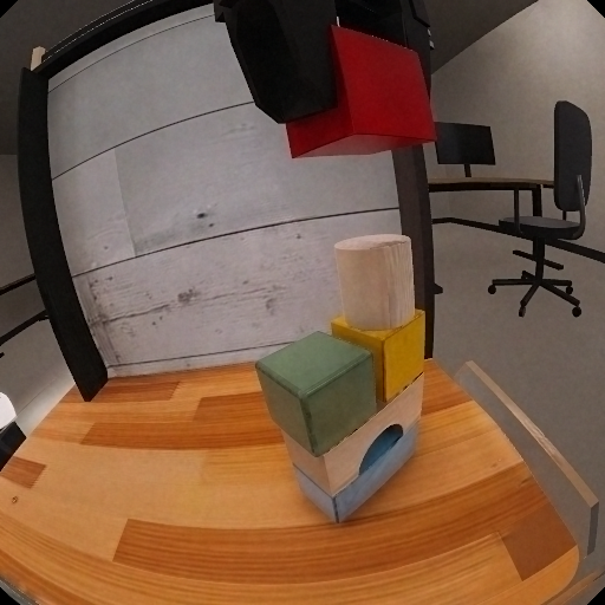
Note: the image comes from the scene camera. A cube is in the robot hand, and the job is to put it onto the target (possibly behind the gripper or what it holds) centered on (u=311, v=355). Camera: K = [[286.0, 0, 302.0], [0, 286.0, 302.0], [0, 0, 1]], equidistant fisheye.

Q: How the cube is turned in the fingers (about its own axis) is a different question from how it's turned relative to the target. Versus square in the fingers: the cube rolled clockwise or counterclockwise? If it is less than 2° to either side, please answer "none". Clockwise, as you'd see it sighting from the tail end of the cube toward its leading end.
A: clockwise
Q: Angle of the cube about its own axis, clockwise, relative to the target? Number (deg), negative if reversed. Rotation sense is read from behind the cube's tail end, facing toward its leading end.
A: 7
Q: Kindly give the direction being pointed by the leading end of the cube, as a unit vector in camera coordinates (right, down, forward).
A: [0.17, 0.92, 0.35]
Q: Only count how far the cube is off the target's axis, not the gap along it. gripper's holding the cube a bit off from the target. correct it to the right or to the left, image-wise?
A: to the left
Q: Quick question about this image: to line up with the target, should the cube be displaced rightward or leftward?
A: It should be displaced leftward.
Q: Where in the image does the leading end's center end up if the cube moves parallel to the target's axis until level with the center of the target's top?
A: [384, 346]
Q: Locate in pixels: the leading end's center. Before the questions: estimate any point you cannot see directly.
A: [364, 147]
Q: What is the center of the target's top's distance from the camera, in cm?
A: 9.5 cm
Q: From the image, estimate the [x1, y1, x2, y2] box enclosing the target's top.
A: [252, 327, 374, 396]
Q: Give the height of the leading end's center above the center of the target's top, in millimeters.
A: 62
